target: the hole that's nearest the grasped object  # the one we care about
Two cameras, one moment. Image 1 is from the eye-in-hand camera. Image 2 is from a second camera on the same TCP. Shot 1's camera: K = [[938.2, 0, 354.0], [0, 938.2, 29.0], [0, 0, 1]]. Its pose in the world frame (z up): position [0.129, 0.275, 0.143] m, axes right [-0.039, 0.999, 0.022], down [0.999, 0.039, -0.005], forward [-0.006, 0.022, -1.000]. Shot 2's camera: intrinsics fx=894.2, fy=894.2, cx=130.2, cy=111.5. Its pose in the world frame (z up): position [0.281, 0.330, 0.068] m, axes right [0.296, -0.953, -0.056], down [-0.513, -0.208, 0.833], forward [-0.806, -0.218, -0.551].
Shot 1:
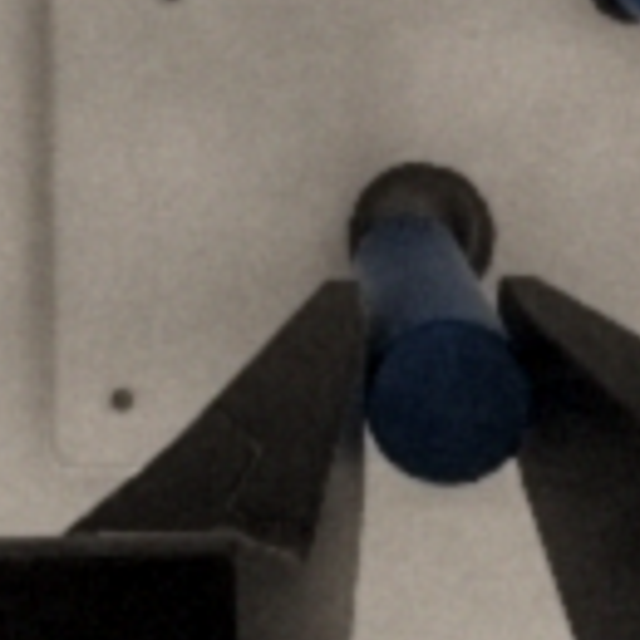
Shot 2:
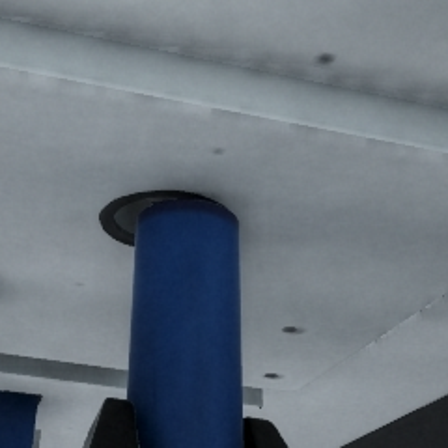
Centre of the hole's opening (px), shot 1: (422, 237)
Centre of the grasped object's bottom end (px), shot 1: (408, 266)
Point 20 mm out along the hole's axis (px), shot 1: (437, 271)
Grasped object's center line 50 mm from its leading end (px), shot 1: (449, 402)
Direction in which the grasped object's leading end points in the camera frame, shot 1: [-0.02, 0.00, 1.00]
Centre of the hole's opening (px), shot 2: (166, 223)
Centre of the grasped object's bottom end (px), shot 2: (187, 221)
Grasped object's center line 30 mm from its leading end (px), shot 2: (183, 416)
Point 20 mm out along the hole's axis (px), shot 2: (162, 344)
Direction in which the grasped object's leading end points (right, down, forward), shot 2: [0.05, -0.83, 0.56]
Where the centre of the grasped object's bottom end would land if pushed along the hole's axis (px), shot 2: (187, 214)
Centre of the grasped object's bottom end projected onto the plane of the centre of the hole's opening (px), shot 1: (407, 264)
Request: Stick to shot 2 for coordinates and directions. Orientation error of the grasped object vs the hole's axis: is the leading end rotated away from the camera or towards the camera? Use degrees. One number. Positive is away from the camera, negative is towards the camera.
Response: 0
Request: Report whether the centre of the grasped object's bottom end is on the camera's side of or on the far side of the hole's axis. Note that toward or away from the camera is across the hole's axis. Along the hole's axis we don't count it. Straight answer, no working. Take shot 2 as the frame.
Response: Camera's side
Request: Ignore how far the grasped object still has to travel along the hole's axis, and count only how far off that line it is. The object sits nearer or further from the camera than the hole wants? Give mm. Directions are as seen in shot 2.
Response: Nearer, 3.3 mm.
